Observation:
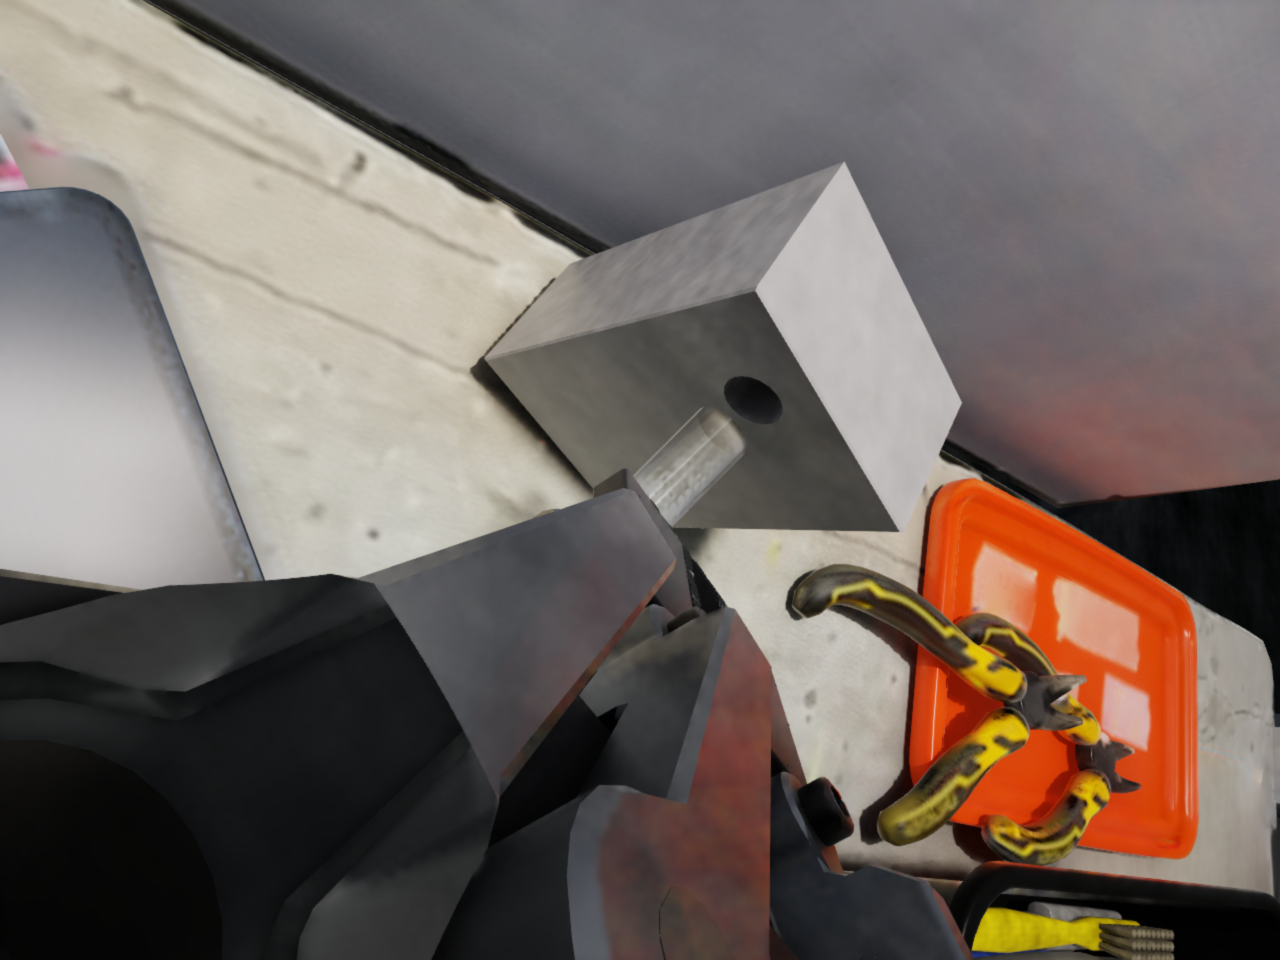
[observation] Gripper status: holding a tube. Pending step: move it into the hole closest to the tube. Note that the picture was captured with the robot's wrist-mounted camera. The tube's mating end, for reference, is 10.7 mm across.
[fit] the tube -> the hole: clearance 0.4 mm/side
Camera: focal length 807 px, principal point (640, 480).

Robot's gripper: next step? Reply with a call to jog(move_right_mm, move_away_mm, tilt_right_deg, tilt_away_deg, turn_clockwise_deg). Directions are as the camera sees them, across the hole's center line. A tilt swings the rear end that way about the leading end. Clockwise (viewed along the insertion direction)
jog(1.6, 0.5, 11, -6, 0)

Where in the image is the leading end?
(722, 431)

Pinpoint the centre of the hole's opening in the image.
(752, 400)

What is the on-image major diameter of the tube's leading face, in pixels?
62 px

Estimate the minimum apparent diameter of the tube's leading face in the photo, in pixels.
30 px

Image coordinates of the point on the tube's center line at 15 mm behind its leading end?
(665, 487)

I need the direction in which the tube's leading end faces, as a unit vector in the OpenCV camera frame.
[0.66, -0.65, 0.38]

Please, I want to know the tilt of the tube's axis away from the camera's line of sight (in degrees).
61 deg

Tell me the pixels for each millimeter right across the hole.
5.6

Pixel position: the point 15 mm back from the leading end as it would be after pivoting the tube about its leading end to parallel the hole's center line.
(681, 494)

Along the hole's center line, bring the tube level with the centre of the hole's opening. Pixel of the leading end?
(745, 394)
